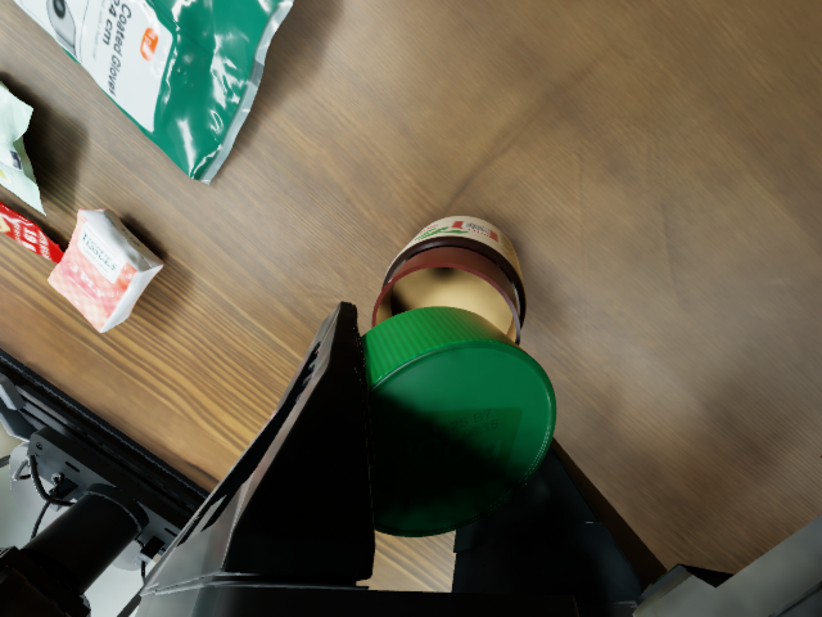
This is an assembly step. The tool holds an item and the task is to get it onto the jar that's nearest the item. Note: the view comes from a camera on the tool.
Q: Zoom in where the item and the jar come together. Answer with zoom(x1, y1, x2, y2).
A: zoom(270, 180, 590, 500)
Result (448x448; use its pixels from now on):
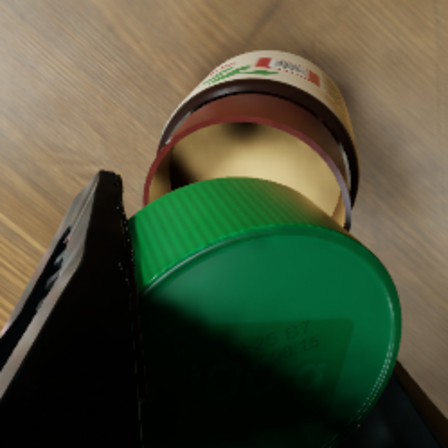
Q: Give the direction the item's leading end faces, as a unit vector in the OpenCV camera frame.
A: [-0.28, -0.35, 0.90]
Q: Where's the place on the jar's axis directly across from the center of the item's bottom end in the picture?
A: [227, 271]
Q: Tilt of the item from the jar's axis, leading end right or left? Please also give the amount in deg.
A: left, 27.0 degrees
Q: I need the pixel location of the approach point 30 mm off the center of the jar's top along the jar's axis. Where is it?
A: [225, 279]
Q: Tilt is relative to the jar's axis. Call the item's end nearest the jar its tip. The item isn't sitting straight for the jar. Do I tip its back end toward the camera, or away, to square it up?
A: Away
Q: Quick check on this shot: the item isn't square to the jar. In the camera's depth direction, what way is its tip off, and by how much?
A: Away from the camera, 10.1°
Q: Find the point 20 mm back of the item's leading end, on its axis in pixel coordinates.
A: [250, 362]
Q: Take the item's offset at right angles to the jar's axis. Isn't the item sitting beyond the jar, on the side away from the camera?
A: Yes
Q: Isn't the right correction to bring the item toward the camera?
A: Yes
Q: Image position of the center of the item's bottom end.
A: [220, 306]
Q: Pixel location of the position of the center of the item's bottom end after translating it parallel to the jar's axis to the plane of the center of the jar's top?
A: [236, 247]
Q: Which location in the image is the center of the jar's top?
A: [242, 216]
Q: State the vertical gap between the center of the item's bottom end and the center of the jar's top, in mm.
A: 27.1 mm
